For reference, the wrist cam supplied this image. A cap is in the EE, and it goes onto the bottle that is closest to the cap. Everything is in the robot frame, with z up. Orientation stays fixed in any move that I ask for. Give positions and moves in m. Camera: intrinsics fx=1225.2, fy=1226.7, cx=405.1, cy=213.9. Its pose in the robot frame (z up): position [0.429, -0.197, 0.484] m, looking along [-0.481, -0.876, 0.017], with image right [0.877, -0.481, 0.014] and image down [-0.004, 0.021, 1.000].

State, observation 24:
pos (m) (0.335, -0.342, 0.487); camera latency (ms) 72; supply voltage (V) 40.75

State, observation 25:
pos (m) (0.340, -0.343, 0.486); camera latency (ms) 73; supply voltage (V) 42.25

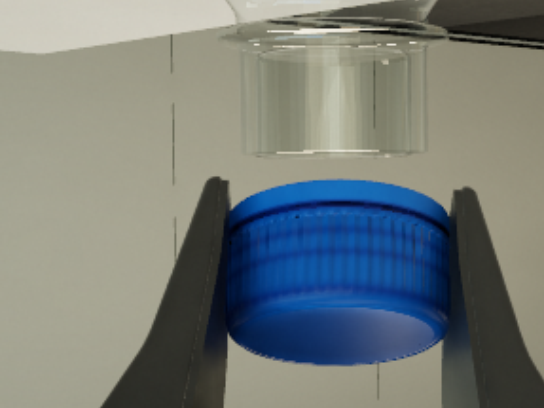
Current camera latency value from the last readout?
73 ms
